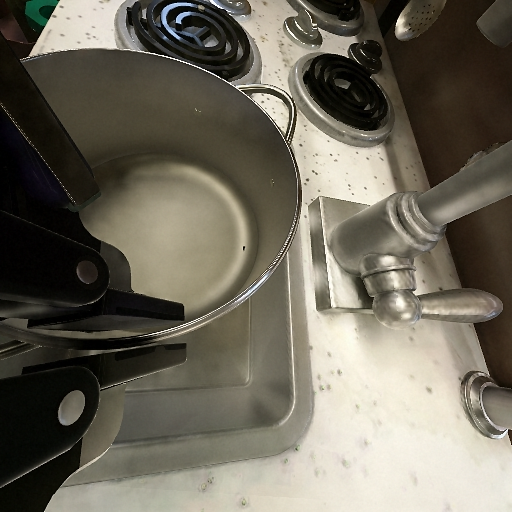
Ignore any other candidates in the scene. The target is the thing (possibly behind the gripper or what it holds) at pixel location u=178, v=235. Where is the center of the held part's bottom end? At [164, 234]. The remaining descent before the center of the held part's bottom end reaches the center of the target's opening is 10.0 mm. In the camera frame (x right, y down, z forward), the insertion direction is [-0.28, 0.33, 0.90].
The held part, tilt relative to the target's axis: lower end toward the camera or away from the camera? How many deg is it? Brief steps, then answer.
Lower end at [164, 234]
50 mm back along its center line: [145, 180]
If it were straight, that would be at [153, 184]
The difference has a component of 5.1 px away from the camera
At about 2.05 px/mm, that's 5.1 / 2.05 = 2.5 mm
Its top leans asin(2.5 / 50) = 3° that way, so its lower end points toward the camera
So: Toward, 3°
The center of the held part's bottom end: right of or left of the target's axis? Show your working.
Lower end at [164, 234], target at [178, 235]
Gap along the axis ≈ 10.0 mm
Pushed straight in, it lands at [165, 240]
Its miss has a component of 13.4 px left
Scale that way ≈ 1.6 px/mm
Offset = 13.4 / 1.6 = 8.4 mm
So: Left
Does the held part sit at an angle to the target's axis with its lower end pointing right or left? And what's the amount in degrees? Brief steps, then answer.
Lower end at [164, 234]
50 mm back along its center line: [145, 180]
If it were straight, that would be at [153, 184]
The difference has a component of 8.0 px left
At about 2.63 px/mm, that's 8.0 / 2.63 = 3.0 mm
Its top leans asin(3.0 / 50) = 3° that way, so its lower end points right
So: Right, 3°
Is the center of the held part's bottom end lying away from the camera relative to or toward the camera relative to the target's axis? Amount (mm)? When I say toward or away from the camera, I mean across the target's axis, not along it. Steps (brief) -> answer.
Lower end at [164, 234], target at [178, 235]
Gap along the axis ≈ 10.0 mm
Pushed straight in, it lands at [165, 240]
Its miss has a component of 3.6 px toward the camera
Scale that way ≈ 1.39 px/mm
Offset = 3.6 / 1.39 = 2.6 mm
So: Toward, 2.6 mm
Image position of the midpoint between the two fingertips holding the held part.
[158, 336]
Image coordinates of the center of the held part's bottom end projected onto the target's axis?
[177, 229]
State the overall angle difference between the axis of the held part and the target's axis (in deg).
5°
